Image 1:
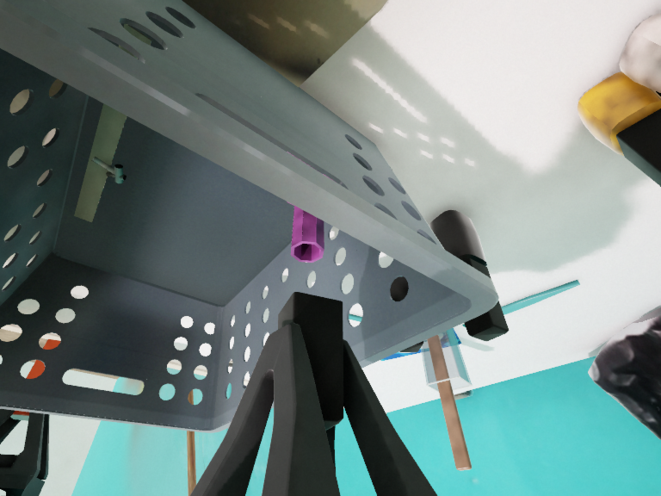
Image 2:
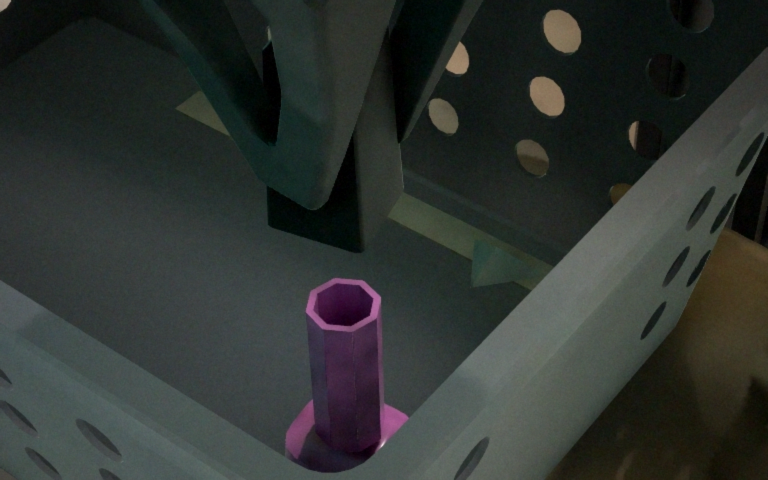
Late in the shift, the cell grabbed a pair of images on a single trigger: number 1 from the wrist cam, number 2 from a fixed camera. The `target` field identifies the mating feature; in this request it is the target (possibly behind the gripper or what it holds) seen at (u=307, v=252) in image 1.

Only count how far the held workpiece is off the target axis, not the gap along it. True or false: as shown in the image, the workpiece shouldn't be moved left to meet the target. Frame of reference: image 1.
False
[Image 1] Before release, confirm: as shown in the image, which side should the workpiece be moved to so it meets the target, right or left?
Left
